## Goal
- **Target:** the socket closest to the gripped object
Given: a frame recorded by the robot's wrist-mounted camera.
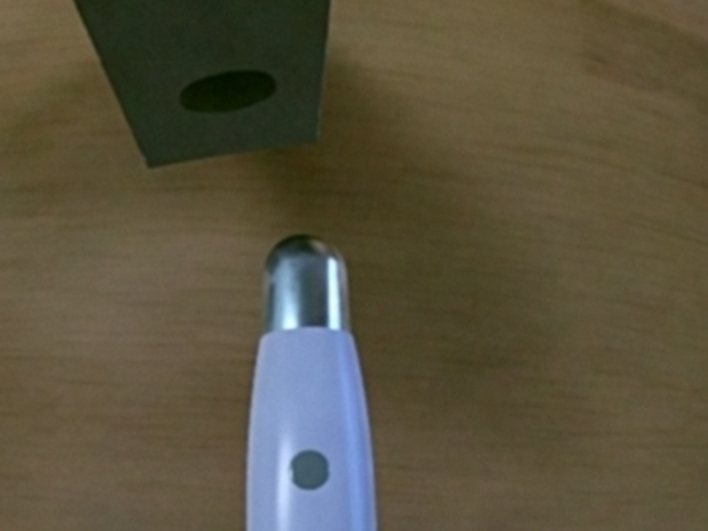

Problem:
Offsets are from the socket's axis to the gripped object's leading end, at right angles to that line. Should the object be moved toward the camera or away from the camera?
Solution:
away from the camera
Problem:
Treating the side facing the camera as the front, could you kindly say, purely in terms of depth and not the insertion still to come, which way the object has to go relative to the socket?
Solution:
Toward the back
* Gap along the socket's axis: 3.4 cm
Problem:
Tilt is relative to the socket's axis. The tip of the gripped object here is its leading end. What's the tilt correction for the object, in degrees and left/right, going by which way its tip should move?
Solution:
7° left
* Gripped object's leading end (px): (303, 237)
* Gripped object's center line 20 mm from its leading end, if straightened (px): (324, 360)
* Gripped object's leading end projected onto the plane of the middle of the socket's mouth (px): (271, 70)
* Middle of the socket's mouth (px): (227, 92)
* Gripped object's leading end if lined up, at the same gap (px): (253, 256)
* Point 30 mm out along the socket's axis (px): (249, 233)
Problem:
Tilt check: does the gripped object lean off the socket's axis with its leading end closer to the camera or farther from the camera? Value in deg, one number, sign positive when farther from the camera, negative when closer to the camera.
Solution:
+11
